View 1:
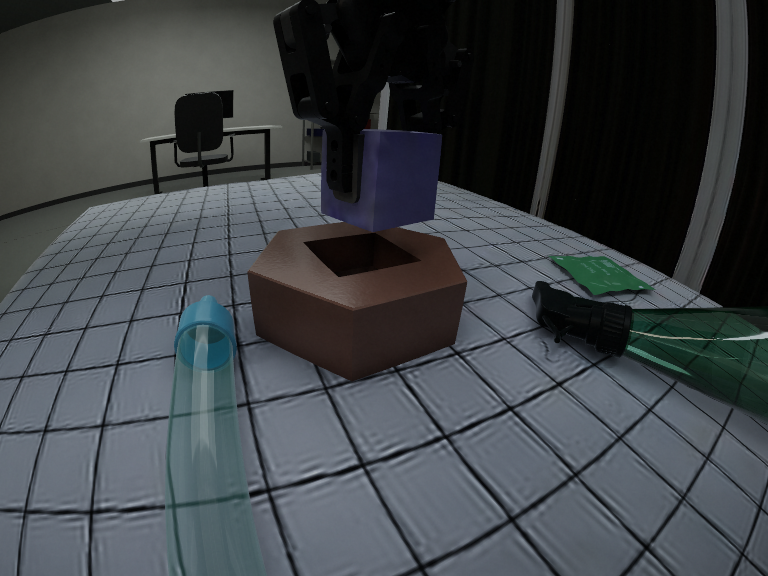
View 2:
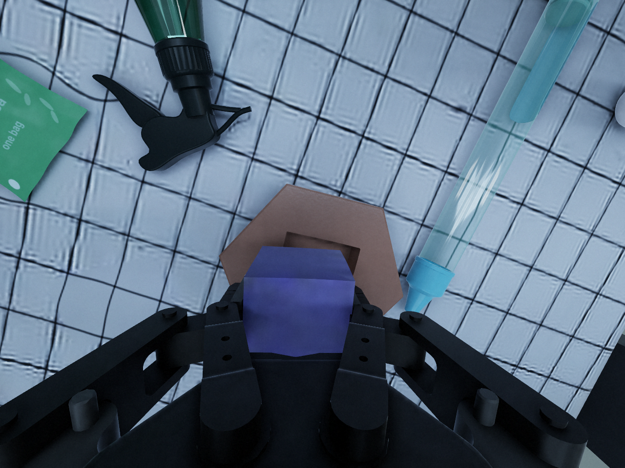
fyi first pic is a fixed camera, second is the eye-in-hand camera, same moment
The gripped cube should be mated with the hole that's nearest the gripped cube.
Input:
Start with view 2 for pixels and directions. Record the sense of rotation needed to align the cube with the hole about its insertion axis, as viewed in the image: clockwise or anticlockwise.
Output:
clockwise
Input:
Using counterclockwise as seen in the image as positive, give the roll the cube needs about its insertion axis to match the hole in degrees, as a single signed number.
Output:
-10
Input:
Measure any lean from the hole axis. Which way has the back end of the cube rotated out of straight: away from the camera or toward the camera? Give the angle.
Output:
Away from the camera, 2°
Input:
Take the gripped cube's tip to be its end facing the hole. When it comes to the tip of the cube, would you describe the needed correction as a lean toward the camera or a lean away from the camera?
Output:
Away
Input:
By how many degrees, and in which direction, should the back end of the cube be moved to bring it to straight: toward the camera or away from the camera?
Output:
2°, toward the camera
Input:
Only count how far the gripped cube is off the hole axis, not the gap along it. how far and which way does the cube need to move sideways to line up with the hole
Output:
11.0 mm right
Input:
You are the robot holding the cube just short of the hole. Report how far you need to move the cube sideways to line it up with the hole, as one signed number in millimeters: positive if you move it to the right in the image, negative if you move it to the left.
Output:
+11.0 mm
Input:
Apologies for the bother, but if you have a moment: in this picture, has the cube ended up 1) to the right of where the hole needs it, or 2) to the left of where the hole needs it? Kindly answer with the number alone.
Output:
2
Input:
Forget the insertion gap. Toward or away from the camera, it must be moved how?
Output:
Away from the camera
